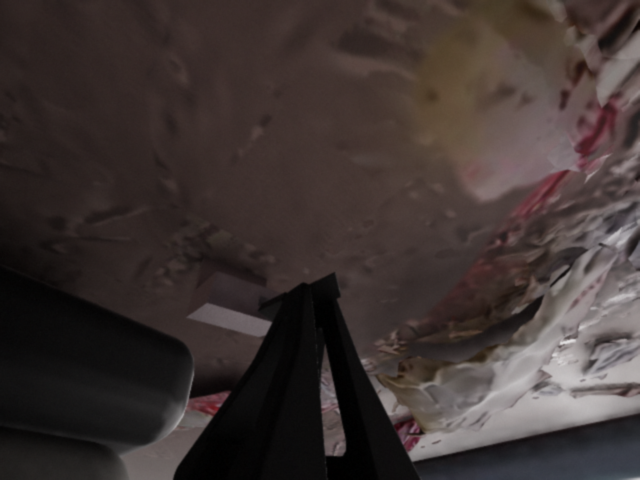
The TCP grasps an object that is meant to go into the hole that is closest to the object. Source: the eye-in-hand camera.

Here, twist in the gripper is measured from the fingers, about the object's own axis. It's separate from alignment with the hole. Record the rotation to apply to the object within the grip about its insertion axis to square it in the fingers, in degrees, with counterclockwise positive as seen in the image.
+15°

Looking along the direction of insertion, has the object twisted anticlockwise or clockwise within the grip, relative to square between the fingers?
clockwise

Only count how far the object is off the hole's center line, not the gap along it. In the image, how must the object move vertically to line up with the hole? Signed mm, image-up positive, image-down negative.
+5 mm

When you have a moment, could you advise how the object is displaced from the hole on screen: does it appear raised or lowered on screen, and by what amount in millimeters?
Lowered, 5 mm

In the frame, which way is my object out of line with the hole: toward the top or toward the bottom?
bottom

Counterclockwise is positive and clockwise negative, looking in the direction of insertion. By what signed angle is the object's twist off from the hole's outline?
-17°

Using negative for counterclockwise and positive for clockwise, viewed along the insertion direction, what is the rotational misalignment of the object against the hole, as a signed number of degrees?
+17°

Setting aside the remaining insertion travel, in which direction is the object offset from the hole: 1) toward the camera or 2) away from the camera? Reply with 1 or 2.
1
